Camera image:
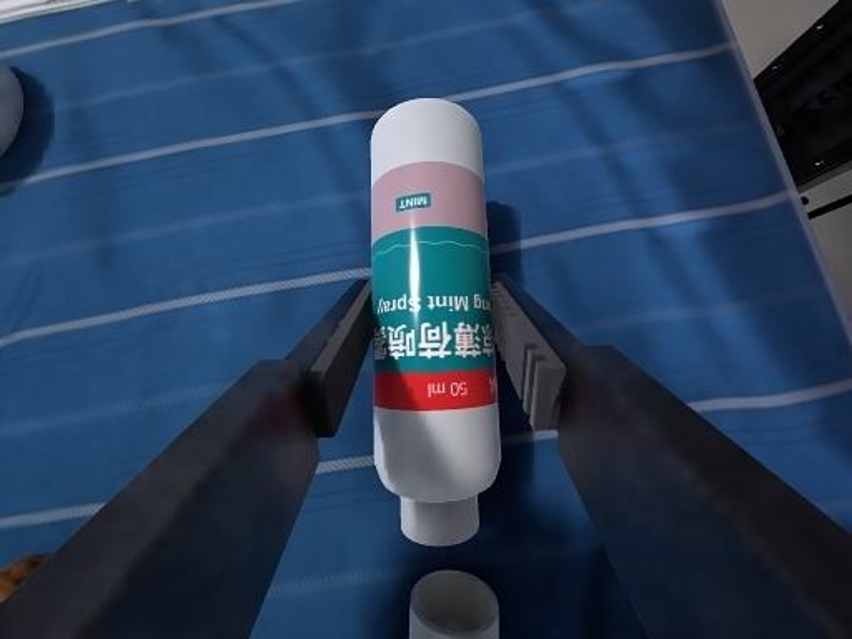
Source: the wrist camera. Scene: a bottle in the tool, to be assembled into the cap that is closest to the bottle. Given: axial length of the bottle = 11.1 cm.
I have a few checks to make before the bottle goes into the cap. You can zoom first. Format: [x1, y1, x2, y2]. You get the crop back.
[140, 139, 640, 639]
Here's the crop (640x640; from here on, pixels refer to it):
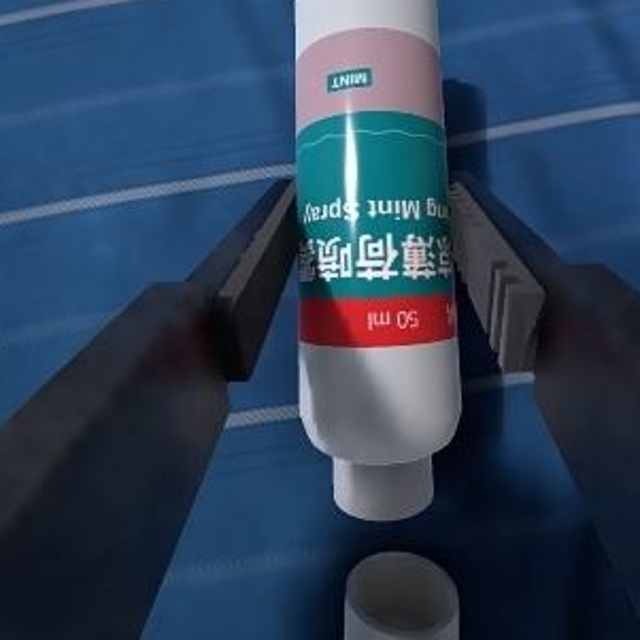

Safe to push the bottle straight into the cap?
Not yet. Tilt the bottle's rear end 4° to the right, pivoting on its leading end. Move the bottle 4.3 mm to the right and 9.3 mm further from the camera. Then push it straight in.

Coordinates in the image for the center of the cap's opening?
(401, 588)

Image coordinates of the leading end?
(383, 490)

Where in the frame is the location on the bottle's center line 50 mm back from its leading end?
(374, 250)

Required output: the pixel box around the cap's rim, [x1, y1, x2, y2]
[352, 555, 451, 631]

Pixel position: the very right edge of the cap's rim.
(451, 593)

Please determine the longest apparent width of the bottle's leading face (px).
99 px

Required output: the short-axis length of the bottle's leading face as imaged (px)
54 px

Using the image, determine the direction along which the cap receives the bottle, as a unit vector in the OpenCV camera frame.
[-0.03, 0.99, -0.15]

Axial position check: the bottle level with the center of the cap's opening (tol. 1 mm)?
No

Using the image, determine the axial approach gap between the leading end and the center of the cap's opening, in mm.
23.9 mm

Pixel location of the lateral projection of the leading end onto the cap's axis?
(403, 471)

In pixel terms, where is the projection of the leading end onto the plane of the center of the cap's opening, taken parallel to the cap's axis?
(380, 622)

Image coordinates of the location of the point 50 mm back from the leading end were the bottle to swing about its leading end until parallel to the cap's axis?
(388, 250)
